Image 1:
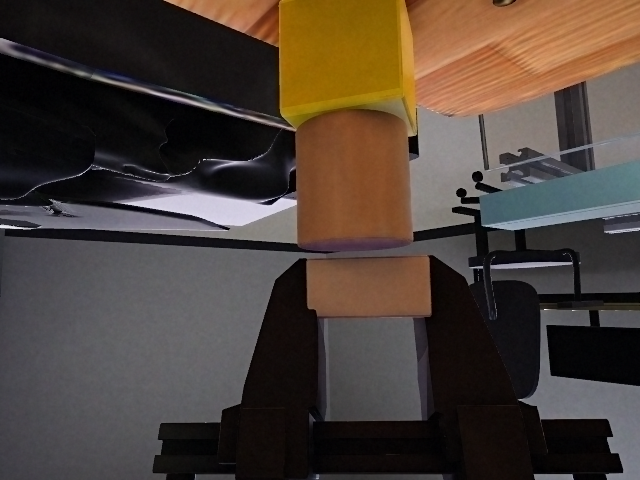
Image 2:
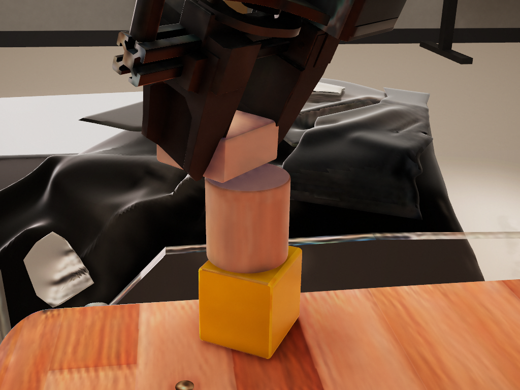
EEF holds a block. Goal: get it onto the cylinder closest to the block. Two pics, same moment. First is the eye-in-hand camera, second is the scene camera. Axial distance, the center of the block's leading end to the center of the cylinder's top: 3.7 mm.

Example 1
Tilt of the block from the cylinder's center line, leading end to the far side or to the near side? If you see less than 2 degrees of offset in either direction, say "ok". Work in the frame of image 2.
ok
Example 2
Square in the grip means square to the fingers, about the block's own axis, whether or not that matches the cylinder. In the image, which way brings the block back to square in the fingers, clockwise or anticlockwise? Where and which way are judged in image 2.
clockwise
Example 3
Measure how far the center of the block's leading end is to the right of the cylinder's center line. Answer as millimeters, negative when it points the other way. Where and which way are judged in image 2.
-10.3
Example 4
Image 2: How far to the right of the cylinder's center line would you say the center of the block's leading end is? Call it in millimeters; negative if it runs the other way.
-10.3
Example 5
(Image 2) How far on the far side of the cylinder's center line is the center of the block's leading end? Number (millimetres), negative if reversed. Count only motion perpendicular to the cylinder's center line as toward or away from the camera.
4.5
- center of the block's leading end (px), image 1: [367, 263]
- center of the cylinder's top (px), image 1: [355, 245]
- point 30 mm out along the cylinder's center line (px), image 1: [359, 368]
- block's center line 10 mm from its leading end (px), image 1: [368, 300]
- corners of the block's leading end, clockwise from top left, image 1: [305, 258], [429, 254], [416, 267], [319, 270]
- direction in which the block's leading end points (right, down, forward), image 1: [-0.01, -0.99, 0.17]
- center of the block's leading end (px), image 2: [217, 160]
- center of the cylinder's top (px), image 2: [247, 175]
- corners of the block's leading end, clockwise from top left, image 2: [155, 161], [212, 140], [277, 159], [223, 184]
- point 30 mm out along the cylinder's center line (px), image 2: [248, 87]
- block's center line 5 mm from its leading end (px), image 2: [217, 146]
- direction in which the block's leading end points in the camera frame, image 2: [-0.05, 0.91, 0.40]
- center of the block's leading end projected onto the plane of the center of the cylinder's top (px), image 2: [217, 170]
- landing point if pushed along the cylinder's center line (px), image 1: [366, 249]
